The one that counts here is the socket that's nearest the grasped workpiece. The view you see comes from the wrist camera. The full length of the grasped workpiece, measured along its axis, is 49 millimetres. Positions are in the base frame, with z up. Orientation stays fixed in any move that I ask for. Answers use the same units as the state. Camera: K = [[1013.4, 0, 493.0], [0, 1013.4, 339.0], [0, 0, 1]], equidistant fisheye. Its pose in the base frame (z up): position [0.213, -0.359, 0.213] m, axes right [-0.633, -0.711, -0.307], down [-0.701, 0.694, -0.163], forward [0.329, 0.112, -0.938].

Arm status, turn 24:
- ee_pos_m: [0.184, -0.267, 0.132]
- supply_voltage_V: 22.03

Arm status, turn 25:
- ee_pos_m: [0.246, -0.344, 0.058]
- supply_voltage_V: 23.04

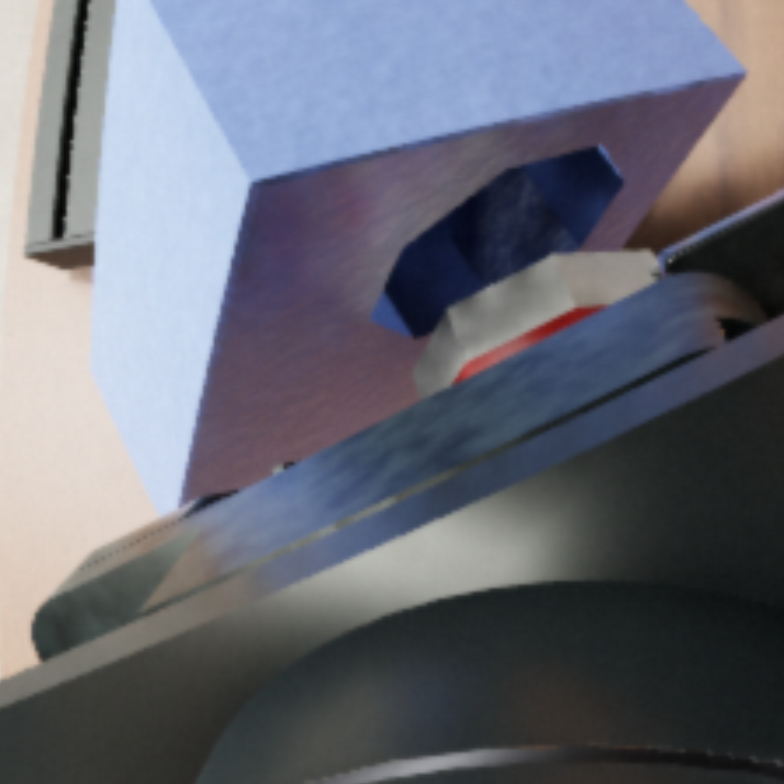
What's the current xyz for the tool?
[0.246, -0.344, 0.058]

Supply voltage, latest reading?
23.04 V

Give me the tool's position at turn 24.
[0.184, -0.267, 0.132]
